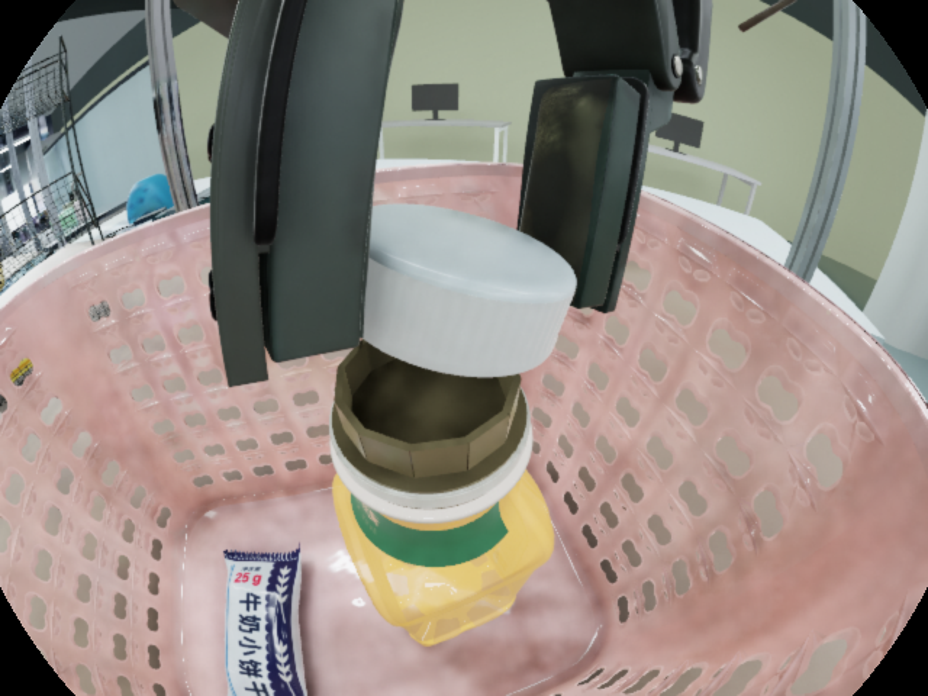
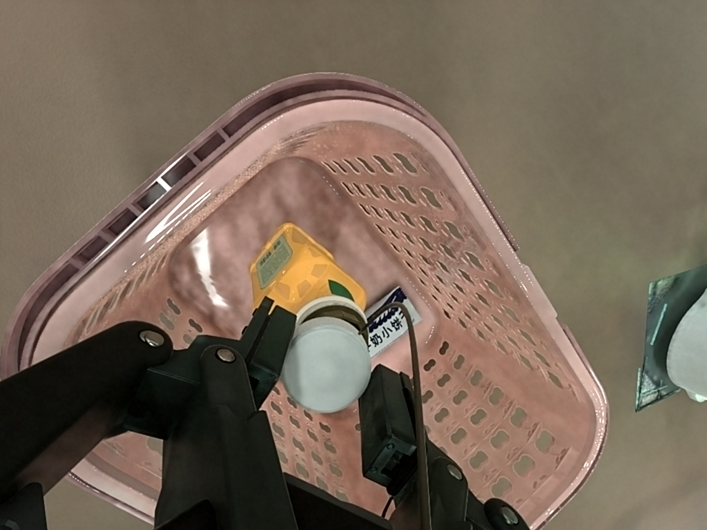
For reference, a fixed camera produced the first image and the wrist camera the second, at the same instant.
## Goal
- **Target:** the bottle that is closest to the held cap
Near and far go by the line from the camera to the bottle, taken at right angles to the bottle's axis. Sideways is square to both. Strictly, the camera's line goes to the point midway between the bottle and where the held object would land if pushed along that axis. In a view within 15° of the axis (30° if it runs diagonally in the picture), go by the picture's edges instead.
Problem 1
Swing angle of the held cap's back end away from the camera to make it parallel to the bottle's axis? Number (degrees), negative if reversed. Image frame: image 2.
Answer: 14
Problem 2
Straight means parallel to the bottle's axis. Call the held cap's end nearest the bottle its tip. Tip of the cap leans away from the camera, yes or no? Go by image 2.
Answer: Yes
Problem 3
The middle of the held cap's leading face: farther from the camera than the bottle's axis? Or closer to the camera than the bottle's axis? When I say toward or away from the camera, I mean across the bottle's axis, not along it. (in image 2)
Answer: Closer
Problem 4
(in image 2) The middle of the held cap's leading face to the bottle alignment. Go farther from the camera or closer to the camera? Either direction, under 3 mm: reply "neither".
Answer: Farther
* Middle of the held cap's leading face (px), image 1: (447, 305)
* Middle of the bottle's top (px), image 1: (425, 372)
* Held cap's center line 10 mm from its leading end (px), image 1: (462, 252)
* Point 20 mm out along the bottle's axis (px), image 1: (418, 269)
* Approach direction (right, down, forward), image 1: [-0.01, 0.78, 0.63]
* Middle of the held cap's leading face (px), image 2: (325, 359)
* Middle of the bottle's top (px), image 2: (336, 348)
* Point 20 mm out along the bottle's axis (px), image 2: (348, 371)
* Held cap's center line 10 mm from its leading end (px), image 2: (326, 367)
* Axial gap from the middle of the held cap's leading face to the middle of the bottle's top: 10 mm
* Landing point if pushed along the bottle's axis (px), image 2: (320, 349)
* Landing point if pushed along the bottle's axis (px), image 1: (448, 348)
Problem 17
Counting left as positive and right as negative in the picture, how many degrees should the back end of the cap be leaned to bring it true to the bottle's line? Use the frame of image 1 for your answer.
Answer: 14°
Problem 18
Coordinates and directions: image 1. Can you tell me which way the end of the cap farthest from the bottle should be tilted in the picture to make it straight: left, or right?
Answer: Left
